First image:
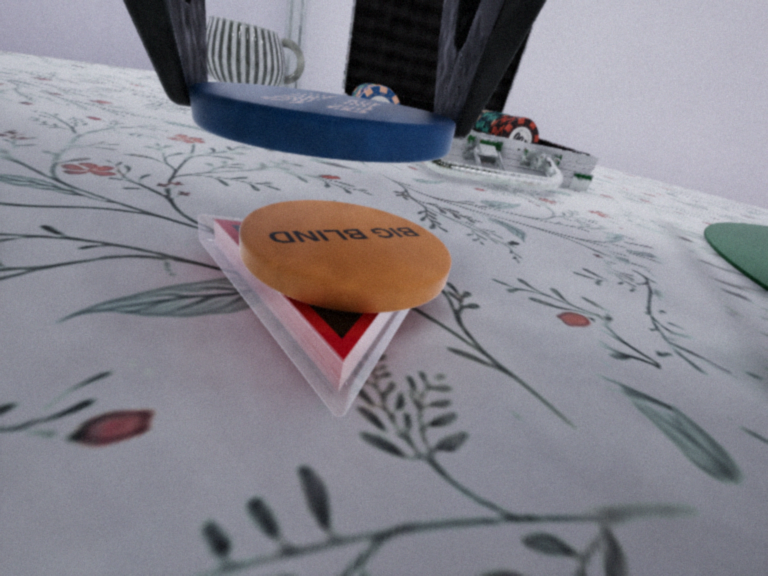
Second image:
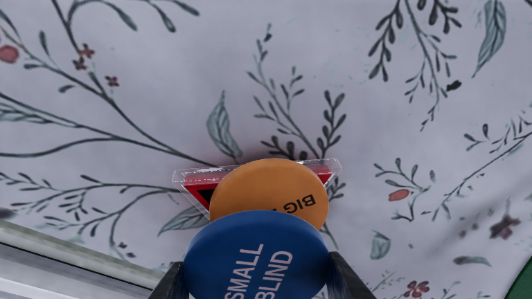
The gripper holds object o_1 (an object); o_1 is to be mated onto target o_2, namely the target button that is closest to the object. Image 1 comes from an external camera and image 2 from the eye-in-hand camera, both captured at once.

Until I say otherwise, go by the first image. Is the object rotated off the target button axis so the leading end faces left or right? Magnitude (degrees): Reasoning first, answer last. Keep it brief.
Leading end at (329, 133)
10 mm back along its center line: (332, 76)
If it were straight, that would be at (335, 76)
The difference has a component of 3.3 px left
At about 5.46 px/mm, that's 3.3 / 5.46 = 0.6 mm
Its rear end leans asin(0.6 / 10) = 3° that way, so its leading end points right
So: right, 3 degrees

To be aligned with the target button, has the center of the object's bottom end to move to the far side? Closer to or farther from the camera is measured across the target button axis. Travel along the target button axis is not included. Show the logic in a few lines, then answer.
The first image: leading end at (329, 133), target button at (351, 234)
The second image: leading end at (257, 261), target button at (270, 215)
Let g be the gap along the axis, d the offset away from the first image's camera, and s the offset to the right in the first image
s ≈ -7.5 mm
In the first image it looks 19.1 mm out along the axis: 0.93 g + 0.37 d + 0.02 s = 19.1
In the second image it looks 14.2 mm out along the axis: 0.7 g - 0.69 d + 0.17 s = 14.2
Solving: g = 21.1 mm, d = -1.0 mm
So: yes

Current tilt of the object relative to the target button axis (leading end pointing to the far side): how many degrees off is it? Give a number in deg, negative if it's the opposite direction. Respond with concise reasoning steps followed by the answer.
If it were straight, the object would be seen about 82° from end-on
It's seen about 82° from end-on
Its rear end leans 82 - 82 = 0°
So: 0

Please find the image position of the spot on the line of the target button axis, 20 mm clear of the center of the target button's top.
(365, 145)

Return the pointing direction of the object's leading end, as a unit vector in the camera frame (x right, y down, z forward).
[-0.13, 0.85, 0.51]

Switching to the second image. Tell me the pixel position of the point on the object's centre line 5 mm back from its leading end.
(257, 274)

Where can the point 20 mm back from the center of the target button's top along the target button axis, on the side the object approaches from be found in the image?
(278, 256)

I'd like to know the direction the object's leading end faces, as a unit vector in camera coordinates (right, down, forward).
[-0.06, -0.53, 0.84]

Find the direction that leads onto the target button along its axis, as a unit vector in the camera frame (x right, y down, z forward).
[-0.12, -0.52, 0.84]

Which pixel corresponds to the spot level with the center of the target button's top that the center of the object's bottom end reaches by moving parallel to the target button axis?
(251, 217)

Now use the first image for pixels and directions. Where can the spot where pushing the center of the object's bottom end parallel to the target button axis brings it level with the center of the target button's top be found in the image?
(318, 230)

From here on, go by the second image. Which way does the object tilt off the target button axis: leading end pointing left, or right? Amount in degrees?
right, 4 degrees

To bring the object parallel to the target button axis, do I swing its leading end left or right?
left
